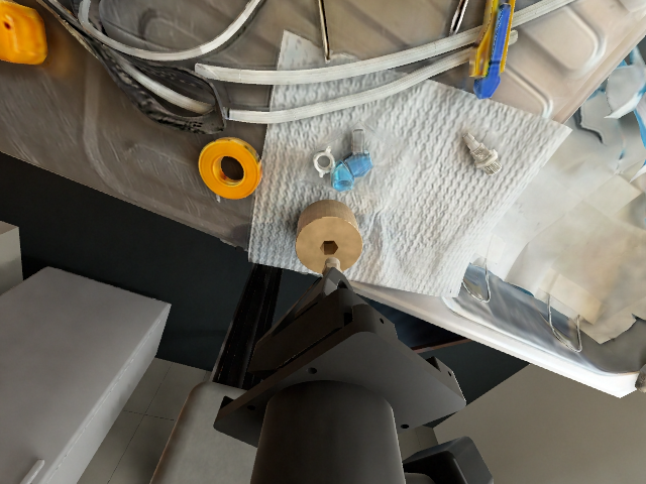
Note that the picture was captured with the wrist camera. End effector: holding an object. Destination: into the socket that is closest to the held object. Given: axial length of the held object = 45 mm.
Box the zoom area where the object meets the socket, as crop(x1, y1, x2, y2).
crop(280, 180, 390, 290)
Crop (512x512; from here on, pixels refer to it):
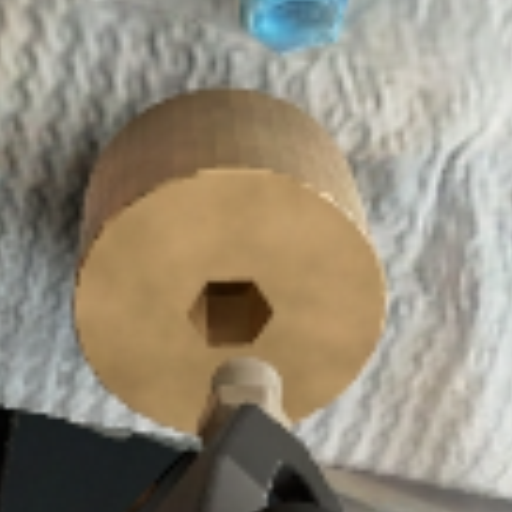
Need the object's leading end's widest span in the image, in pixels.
71 px
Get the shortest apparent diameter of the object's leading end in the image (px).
59 px
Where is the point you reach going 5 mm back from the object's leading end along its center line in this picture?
[244, 399]
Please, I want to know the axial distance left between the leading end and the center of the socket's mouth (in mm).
16.9 mm
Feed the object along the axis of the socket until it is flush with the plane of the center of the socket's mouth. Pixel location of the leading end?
[240, 336]
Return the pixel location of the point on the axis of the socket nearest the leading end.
[235, 361]
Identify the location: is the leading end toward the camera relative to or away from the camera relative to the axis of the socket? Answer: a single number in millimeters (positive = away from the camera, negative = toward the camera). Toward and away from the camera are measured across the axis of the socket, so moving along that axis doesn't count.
5.8
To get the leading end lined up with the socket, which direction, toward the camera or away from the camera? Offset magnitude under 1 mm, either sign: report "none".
Toward
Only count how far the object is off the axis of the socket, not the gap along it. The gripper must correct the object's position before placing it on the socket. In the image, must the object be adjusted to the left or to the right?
To the left
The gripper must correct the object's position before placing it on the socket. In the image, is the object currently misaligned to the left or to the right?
To the right
